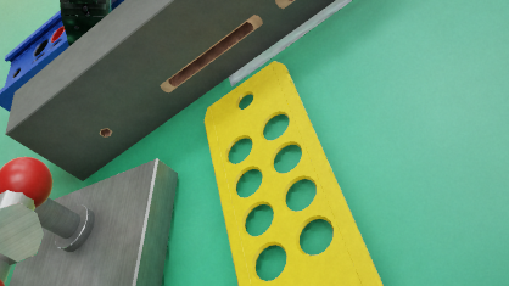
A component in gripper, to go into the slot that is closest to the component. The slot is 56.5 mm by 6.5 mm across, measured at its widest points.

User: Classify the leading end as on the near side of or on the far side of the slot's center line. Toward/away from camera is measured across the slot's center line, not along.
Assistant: Far side
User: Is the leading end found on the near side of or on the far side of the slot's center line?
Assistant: Far side
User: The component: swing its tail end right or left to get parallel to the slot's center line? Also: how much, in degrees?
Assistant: 1° left
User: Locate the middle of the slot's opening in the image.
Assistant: (210, 55)
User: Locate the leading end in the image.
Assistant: (241, 85)
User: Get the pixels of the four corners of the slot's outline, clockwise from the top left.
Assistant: (167, 81), (248, 20), (255, 28), (174, 87)
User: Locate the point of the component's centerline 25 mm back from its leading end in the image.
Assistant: (250, 115)
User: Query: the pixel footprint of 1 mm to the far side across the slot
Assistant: 1.5
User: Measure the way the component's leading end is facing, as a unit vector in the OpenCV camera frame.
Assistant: [-0.16, -0.63, 0.76]
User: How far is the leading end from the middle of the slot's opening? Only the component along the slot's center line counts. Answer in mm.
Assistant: 16 mm
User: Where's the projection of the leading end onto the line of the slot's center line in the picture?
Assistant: (214, 73)
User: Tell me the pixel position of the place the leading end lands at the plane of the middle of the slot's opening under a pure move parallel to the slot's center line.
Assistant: (235, 67)
